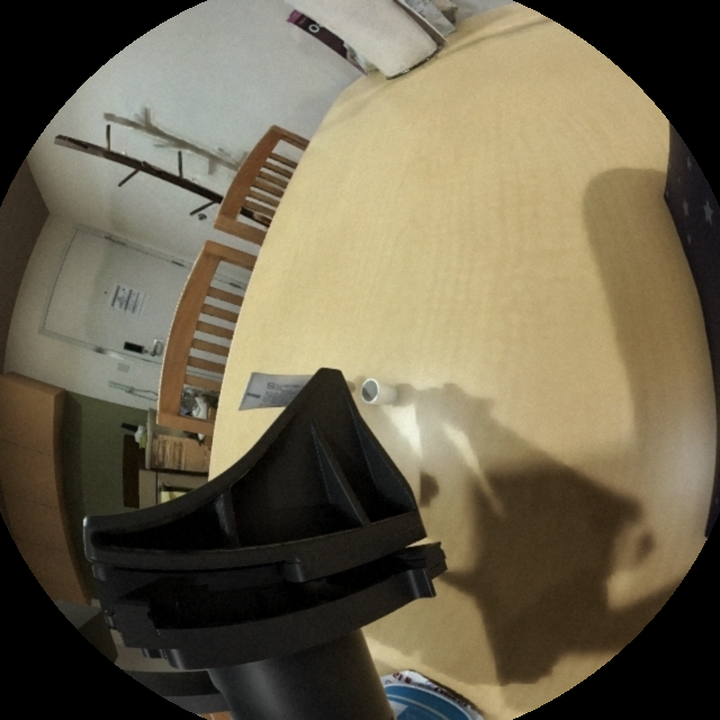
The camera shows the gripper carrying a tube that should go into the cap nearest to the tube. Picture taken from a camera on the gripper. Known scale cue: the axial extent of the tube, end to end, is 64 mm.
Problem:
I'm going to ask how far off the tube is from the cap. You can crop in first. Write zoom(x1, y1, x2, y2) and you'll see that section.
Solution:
zoom(310, 320, 430, 440)
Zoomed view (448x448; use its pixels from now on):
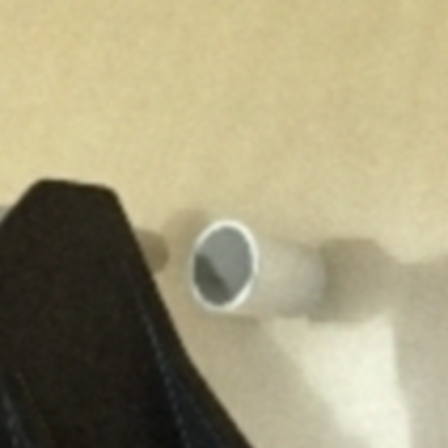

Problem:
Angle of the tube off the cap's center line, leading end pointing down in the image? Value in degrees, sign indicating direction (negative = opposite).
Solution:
-12.0
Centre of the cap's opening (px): [222, 265]
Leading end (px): [155, 252]
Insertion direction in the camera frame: [0.70, 0.23, 0.68]
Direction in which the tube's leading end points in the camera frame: [0.69, 0.02, 0.72]
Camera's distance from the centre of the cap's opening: 16.2 cm
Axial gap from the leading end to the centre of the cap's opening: 14 mm
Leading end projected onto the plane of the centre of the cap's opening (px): [220, 267]
